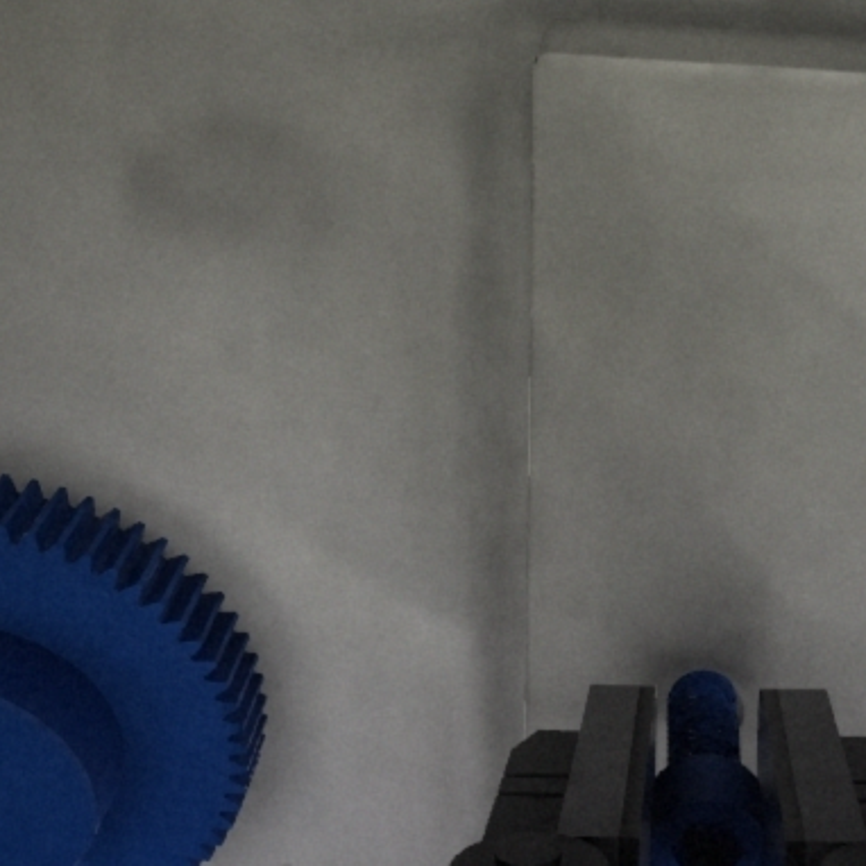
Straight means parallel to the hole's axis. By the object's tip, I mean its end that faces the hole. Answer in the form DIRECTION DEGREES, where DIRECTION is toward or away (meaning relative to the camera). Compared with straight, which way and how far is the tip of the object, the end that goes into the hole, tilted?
away 5
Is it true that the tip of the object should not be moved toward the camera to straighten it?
No
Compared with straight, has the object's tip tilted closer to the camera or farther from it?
Farther from the camera.
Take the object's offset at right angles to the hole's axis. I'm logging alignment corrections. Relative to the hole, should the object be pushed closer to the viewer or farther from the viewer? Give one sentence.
It should be pushed farther from the viewer.
